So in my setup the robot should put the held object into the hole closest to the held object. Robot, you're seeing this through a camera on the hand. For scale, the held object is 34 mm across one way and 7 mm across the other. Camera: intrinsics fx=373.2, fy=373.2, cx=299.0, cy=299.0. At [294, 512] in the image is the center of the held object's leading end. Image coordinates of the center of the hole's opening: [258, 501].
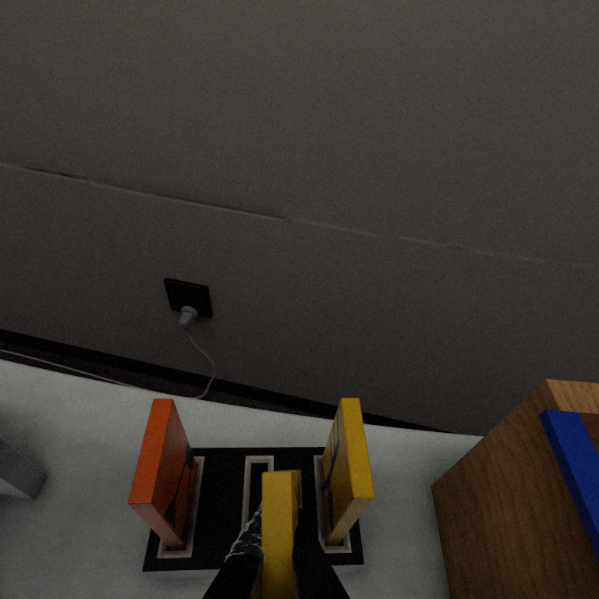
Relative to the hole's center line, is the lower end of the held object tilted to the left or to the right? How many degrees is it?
5.6° right
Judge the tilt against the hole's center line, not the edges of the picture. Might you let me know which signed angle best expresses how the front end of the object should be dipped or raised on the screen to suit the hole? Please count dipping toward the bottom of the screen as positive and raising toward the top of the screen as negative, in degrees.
+18.3°
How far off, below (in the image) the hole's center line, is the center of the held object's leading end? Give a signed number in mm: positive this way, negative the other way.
+6.0
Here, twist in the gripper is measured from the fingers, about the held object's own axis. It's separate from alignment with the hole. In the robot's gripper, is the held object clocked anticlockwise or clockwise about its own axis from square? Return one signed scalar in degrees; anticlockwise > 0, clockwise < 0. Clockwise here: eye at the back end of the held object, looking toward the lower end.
+0.7
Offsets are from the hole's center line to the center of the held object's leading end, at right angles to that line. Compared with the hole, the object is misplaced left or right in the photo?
Right
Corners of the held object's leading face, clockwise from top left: [285, 470], [301, 469], [303, 558], [287, 559]
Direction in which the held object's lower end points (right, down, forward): [0.03, 0.41, 0.91]
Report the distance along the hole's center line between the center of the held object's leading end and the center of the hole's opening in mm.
Can't tell exactly when looking along the axis: about 0 to 11 mm. A look from the side would settle it.
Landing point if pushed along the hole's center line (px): [293, 516]
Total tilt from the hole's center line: 19.2°
